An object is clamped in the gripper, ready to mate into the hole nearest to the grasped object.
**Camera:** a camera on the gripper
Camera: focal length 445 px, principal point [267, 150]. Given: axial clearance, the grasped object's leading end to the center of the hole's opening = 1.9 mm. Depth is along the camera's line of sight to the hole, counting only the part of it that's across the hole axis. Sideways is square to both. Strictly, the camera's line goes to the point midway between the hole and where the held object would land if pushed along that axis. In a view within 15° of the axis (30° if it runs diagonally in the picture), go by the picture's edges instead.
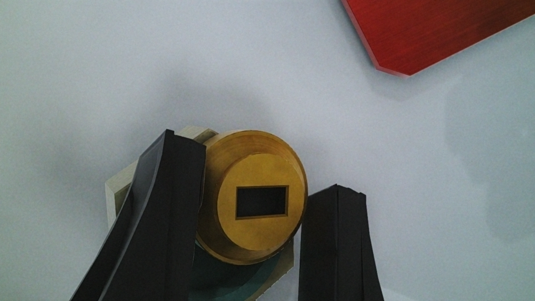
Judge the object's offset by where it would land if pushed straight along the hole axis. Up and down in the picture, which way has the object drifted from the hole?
Up

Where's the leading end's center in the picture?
[239, 193]

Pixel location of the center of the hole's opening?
[214, 234]

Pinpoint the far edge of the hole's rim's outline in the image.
[263, 261]

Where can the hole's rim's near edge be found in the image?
[158, 202]

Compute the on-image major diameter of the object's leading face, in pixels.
129

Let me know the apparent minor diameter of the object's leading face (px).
115

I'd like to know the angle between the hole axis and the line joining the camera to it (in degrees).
26

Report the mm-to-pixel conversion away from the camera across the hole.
2.7

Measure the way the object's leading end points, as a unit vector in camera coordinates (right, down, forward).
[-0.47, -0.06, 0.88]

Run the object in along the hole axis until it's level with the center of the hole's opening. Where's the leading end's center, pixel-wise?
[237, 192]

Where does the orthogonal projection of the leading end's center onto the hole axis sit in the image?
[216, 235]
